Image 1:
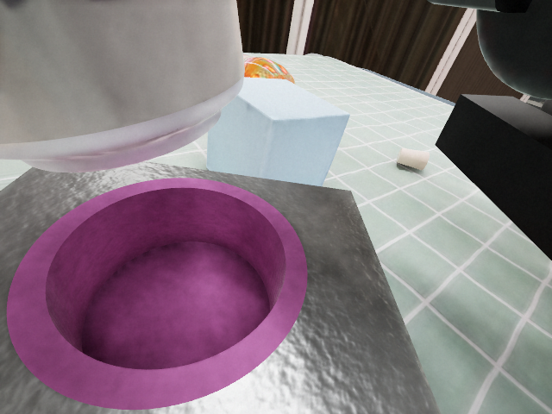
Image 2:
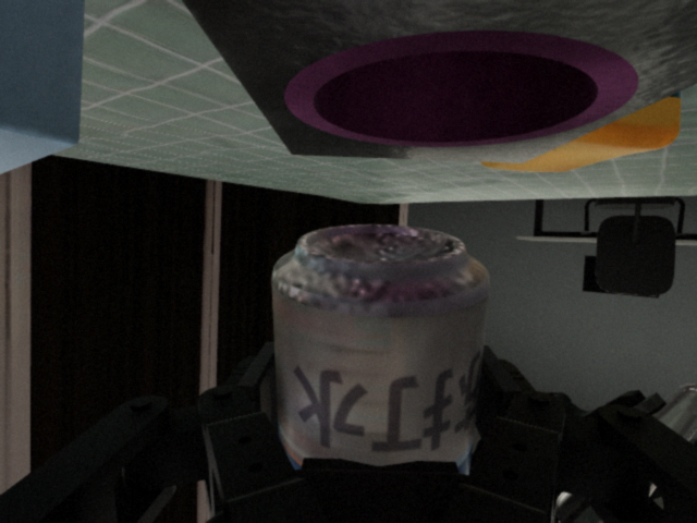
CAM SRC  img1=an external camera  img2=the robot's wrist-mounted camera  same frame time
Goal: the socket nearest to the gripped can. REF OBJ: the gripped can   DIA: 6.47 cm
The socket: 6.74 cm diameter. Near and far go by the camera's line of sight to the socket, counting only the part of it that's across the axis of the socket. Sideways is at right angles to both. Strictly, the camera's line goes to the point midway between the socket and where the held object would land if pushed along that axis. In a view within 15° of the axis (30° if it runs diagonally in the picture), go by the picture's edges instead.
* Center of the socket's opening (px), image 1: (181,250)
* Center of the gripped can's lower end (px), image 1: (130,123)
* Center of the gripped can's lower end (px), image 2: (380,239)
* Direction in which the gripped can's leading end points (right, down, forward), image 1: [0.06, 0.76, 0.65]
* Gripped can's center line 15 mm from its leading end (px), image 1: (104,61)
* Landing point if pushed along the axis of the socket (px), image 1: (146,215)
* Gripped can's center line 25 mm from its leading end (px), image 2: (377,317)

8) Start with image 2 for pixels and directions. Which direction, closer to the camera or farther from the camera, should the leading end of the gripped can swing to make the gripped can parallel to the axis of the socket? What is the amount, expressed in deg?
14° farther

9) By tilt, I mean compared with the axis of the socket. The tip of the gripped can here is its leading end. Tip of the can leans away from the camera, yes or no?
No

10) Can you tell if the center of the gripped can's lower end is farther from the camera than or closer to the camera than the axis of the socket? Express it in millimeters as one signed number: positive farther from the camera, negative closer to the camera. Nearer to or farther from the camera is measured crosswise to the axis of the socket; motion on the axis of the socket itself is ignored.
13.5

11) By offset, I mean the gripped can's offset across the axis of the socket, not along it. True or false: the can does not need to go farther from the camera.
True
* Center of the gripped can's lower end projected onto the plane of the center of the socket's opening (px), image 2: (385,125)

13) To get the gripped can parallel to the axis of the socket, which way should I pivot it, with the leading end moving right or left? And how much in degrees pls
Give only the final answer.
0°
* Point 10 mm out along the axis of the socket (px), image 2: (443,150)
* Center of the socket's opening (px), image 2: (445,110)
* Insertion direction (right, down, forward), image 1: [-0.18, 0.76, 0.62]
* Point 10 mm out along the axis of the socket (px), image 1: (180,228)

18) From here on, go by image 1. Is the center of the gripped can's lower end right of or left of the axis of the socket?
Left

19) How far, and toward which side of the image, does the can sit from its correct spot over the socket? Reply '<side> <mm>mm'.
left 9.1mm

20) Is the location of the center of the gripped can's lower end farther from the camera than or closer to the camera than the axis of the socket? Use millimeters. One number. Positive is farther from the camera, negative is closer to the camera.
18.9
